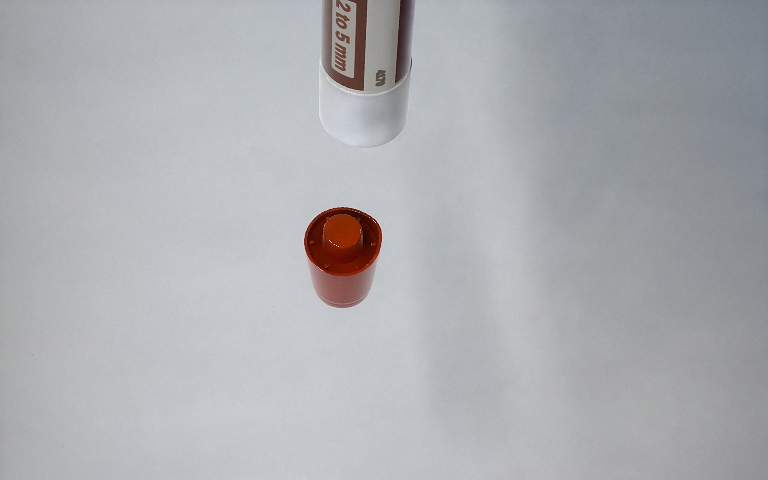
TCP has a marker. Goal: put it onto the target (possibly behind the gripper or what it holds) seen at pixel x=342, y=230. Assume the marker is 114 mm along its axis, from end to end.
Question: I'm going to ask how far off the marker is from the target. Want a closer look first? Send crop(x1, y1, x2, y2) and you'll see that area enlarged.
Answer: crop(180, 0, 560, 380)
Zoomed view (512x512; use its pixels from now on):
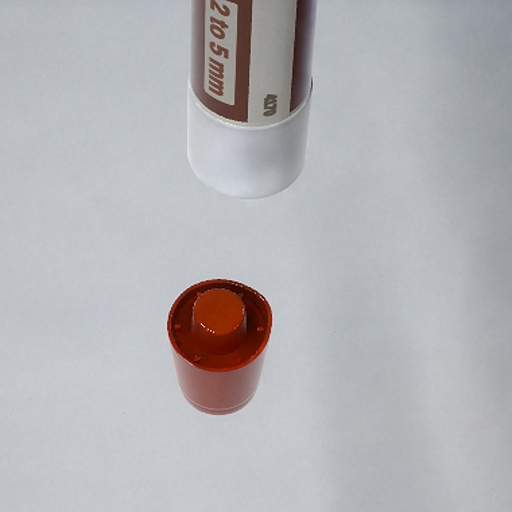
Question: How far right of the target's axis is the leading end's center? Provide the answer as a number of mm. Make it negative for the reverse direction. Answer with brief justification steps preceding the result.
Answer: Leading end at (247, 152), target at (219, 310)
Gap along the axis ≈ 59.5 mm
Pushed straight on, it lands at (242, 330)
Its miss has a component of 23.6 px right
Scale that way ≈ 5.78 px/mm
Offset = 23.6 / 5.78 = 4.1 mm
=> 4.1
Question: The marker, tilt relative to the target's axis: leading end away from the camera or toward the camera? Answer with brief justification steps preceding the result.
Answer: If it were straight, the marker would be seen about 31° from end-on
It's seen about 39° from end-on
Its upper end leans 39 - 31 = 8° away from the camera, so its leading end points toward the camera
=> toward
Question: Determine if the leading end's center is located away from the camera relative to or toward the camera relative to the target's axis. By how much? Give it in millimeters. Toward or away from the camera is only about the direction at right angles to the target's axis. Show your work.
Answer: Leading end at (247, 152), target at (219, 310)
Gap along the axis ≈ 59.5 mm
Pushed straight on, it lands at (242, 330)
Its miss has a component of 19.6 px toward the camera
Scale that way ≈ 5.17 px/mm
Offset = 19.6 / 5.17 = 3.8 mm
=> 3.8 mm toward
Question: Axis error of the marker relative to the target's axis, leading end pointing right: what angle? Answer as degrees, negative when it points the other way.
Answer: -1
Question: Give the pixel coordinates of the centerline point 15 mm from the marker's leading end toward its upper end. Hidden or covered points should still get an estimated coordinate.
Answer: (250, 86)
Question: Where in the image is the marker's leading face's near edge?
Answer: (246, 200)
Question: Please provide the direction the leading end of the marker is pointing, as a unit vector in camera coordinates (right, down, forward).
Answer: [-0.04, 0.56, 0.83]
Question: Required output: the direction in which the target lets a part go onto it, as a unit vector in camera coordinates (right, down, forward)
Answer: [-0.03, 0.45, 0.90]
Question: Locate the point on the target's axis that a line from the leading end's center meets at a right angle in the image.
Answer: (220, 130)
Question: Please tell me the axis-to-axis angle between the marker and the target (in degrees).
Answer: 8
